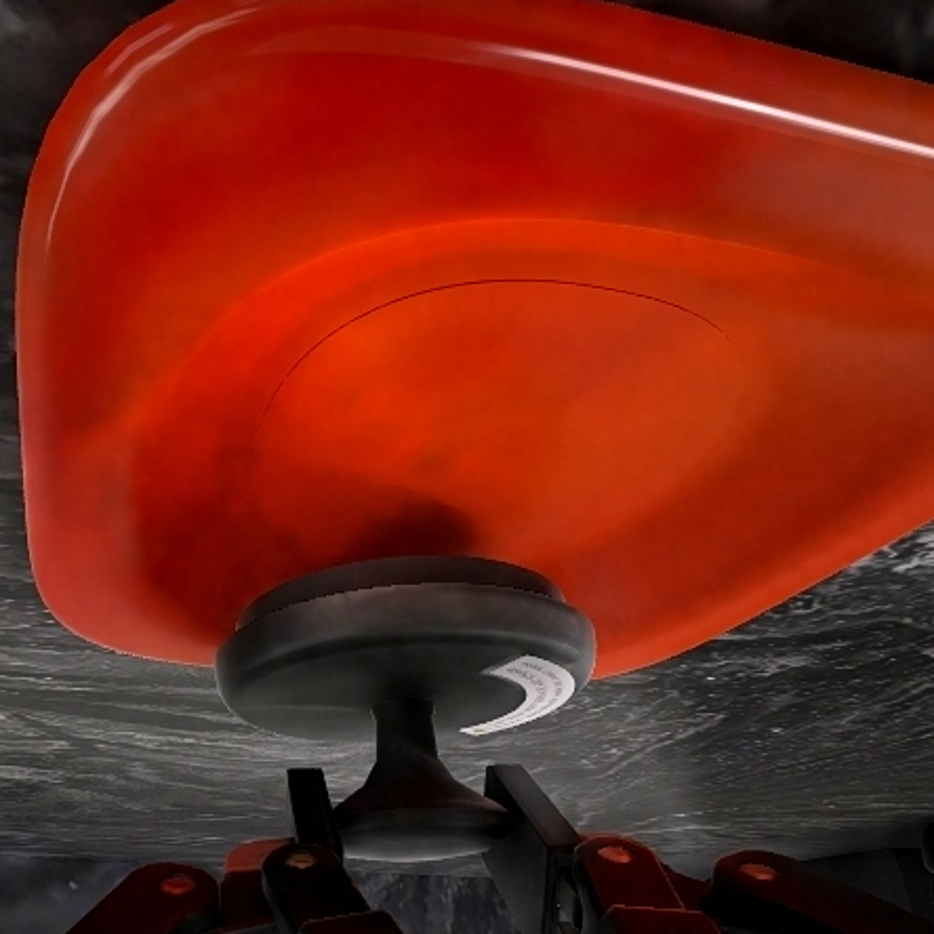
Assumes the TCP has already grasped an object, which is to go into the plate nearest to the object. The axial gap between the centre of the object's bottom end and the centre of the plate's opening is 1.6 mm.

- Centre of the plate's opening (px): (485, 532)
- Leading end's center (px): (396, 628)
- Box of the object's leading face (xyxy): [235, 555, 563, 679]
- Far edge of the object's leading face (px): (407, 677)
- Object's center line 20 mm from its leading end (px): (403, 721)
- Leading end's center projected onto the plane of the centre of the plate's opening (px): (395, 621)
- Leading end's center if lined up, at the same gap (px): (486, 541)
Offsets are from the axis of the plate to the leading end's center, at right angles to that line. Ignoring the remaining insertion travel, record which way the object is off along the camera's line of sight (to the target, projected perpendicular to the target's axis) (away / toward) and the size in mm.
Away, 33 mm
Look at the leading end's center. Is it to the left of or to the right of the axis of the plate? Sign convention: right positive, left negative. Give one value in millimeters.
-18
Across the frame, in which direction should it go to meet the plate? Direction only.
right
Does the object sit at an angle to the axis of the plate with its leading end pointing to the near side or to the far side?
Near side
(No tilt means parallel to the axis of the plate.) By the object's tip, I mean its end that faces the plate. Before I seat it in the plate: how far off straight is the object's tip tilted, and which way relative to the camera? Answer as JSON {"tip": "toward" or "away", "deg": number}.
{"tip": "toward", "deg": 2}
